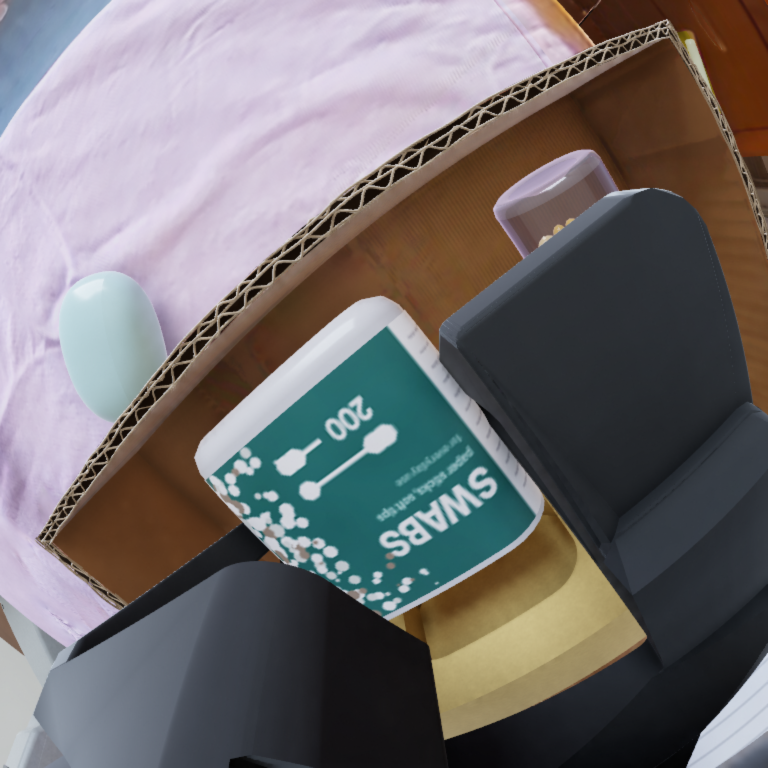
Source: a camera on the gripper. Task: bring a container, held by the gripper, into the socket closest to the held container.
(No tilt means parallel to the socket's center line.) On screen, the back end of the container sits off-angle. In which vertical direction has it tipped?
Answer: Up
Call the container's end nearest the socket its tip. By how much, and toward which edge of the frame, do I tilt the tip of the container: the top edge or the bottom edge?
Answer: 6° toward the top edge
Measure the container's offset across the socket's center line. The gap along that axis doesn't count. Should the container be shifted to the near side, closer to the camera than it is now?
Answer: No
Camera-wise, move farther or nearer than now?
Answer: Farther
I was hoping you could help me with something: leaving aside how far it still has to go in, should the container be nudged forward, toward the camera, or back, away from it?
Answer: back
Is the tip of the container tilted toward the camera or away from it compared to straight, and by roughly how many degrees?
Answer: Toward the camera, 11°
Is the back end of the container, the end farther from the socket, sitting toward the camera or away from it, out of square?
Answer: Away from it
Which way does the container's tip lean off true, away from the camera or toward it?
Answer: Toward
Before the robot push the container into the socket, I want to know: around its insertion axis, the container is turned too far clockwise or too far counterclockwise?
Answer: Too far clockwise
